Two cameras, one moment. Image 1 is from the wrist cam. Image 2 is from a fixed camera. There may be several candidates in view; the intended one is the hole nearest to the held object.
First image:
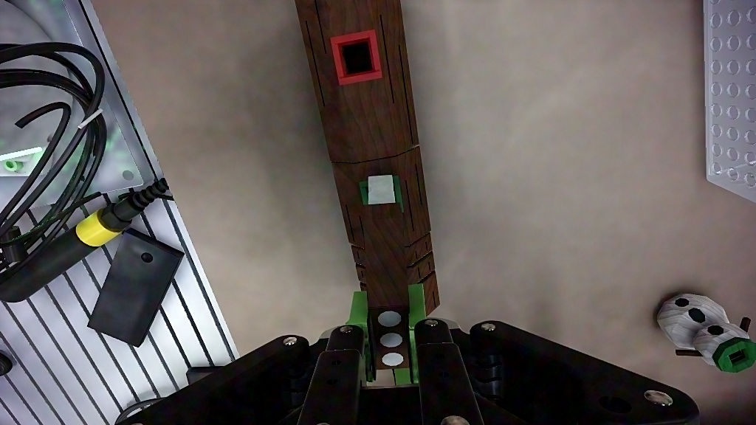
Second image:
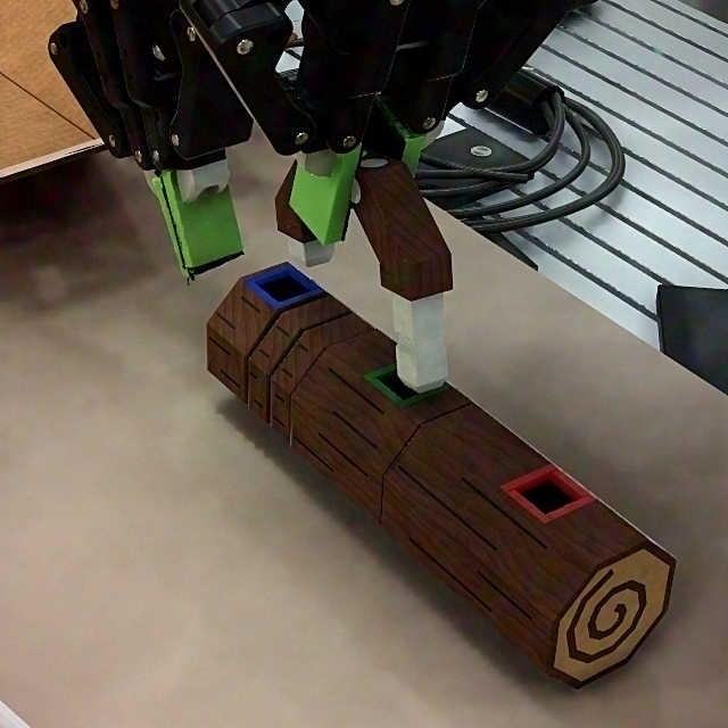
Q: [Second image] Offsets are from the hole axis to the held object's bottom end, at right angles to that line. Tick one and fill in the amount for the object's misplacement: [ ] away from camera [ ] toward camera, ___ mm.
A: Toward camera, 7.6 mm
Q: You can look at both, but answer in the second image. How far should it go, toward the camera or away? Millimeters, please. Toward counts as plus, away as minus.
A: -7.6 mm
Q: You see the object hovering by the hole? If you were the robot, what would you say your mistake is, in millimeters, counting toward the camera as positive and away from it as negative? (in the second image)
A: +7.6 mm
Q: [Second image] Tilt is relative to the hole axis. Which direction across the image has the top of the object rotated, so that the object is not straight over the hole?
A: Left
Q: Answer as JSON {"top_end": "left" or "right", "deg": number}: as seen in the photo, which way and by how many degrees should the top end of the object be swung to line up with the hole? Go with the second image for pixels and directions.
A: {"top_end": "right", "deg": 7}
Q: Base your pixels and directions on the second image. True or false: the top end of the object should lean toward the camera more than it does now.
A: True
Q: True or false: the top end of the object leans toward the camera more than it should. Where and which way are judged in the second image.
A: False
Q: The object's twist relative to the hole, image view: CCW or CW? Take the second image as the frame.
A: CW
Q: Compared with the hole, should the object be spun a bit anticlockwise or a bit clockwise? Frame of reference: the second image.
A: anticlockwise
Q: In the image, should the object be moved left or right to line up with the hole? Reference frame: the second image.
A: Left
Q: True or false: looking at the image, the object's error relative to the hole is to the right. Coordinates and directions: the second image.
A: True
